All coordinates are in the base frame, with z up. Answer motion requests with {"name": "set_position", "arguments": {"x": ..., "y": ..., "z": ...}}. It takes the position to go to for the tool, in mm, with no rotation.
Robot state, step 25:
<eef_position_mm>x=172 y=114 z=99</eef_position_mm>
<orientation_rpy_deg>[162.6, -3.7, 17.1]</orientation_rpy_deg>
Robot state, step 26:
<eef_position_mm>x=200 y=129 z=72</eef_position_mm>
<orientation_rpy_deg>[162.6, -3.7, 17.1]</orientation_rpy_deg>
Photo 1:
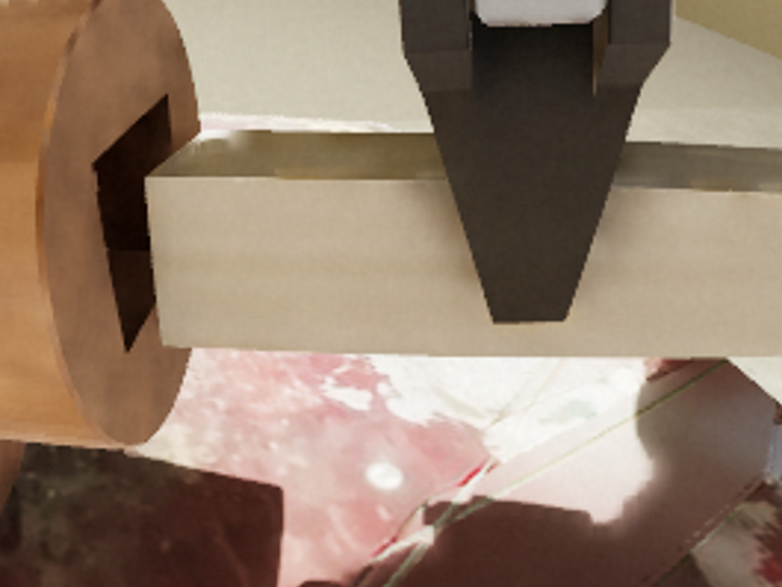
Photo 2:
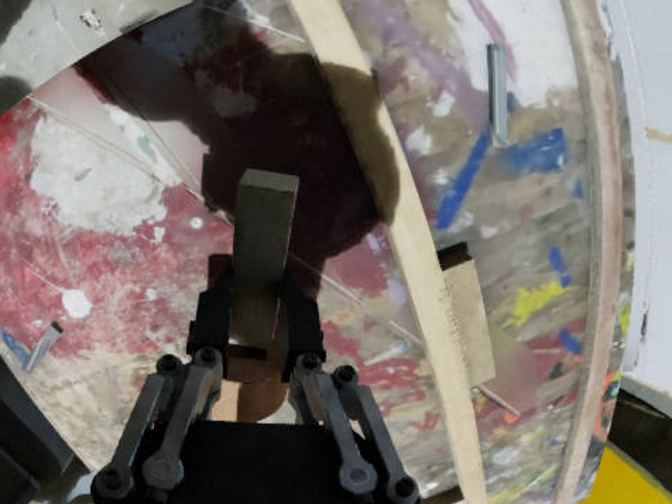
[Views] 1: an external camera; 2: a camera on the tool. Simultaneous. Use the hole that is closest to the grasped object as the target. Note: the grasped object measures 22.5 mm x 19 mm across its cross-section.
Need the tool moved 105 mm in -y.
{"name": "set_position", "arguments": {"x": 200, "y": 24, "z": 72}}

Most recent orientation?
[162.6, -3.7, 17.1]

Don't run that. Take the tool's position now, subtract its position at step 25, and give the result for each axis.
x=28 y=15 z=-27
